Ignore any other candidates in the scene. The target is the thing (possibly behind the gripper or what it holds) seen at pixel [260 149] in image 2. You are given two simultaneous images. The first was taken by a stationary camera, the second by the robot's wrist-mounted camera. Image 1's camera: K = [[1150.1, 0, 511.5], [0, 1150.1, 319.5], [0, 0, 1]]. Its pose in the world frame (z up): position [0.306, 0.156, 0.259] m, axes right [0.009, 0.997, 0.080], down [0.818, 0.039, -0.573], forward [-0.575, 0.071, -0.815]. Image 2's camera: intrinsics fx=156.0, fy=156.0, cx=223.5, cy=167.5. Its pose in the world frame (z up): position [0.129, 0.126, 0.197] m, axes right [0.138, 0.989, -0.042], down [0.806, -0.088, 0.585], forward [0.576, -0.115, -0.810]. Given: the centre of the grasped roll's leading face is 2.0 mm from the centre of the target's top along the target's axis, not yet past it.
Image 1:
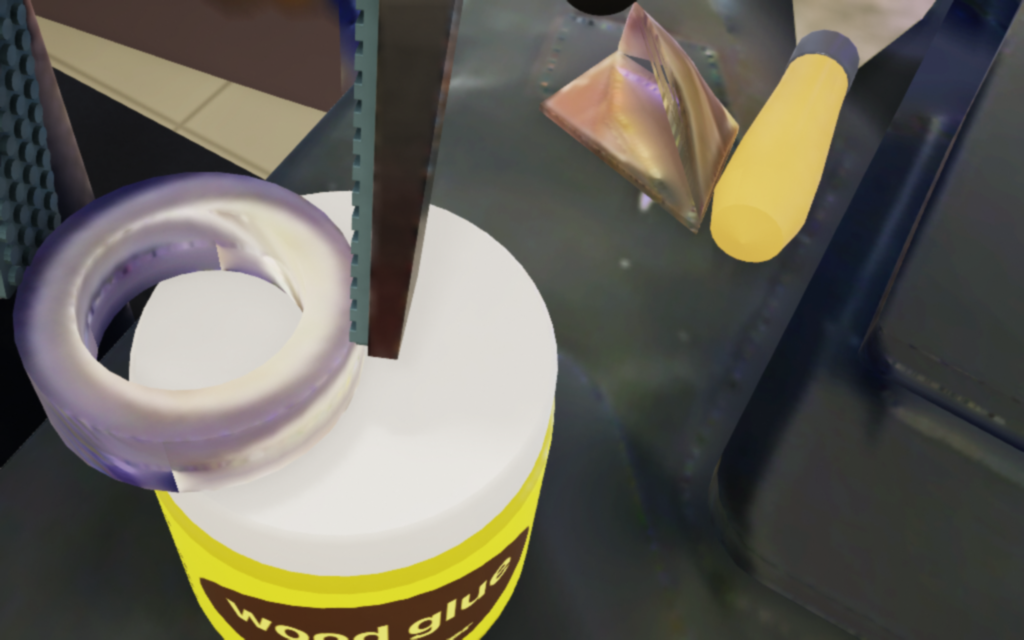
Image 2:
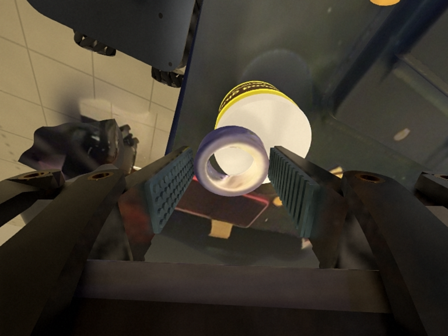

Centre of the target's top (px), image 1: [347, 345]
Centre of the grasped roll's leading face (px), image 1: [205, 353]
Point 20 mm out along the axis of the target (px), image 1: [343, 277]
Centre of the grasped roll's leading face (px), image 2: [231, 157]
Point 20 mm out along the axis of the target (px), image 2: [265, 163]
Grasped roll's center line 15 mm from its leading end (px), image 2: [231, 168]
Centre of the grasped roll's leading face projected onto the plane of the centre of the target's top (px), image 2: [231, 156]
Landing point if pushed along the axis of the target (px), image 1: [207, 359]
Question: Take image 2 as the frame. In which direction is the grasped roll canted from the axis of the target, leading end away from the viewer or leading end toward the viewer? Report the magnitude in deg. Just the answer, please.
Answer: 0°
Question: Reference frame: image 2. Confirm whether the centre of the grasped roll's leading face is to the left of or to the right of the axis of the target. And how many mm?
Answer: Left, 24 mm
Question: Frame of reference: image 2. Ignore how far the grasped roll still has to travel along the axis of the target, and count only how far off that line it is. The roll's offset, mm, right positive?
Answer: -24 mm
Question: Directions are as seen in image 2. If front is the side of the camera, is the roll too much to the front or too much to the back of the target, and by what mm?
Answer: Too much to the back, 3 mm.
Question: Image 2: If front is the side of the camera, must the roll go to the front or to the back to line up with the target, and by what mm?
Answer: To the front, 3 mm.
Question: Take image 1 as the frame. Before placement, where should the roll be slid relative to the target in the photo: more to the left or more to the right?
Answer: It should be slid more to the right.
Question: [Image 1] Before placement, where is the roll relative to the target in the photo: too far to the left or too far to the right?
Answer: It's too far to the left.
